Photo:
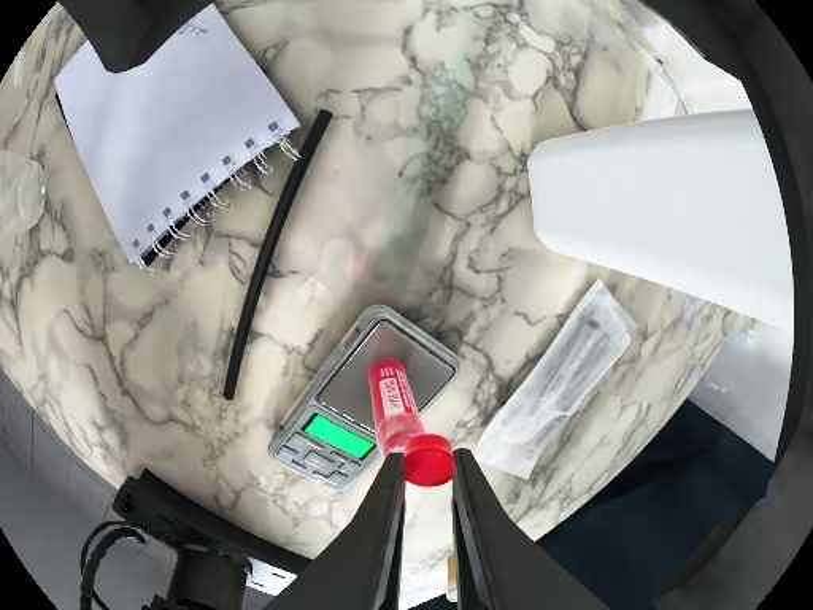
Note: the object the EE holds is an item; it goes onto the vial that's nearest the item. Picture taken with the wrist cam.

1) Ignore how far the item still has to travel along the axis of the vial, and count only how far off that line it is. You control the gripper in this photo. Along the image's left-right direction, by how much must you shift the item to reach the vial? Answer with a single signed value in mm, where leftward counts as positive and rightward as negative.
+7.9 mm
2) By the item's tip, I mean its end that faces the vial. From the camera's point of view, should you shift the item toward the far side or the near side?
The far side
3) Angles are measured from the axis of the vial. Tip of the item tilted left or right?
Right
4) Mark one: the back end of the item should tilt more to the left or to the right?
right
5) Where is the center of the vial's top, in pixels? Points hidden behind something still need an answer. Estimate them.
(406, 458)
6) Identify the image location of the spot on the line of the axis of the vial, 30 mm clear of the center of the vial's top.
(424, 528)
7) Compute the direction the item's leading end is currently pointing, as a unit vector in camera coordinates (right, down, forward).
[0.05, -0.31, 0.95]
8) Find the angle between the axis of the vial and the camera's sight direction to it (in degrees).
46
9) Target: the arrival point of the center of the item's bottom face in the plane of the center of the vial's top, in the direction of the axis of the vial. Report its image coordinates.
(426, 443)
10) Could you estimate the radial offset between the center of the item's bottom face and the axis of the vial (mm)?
9.2
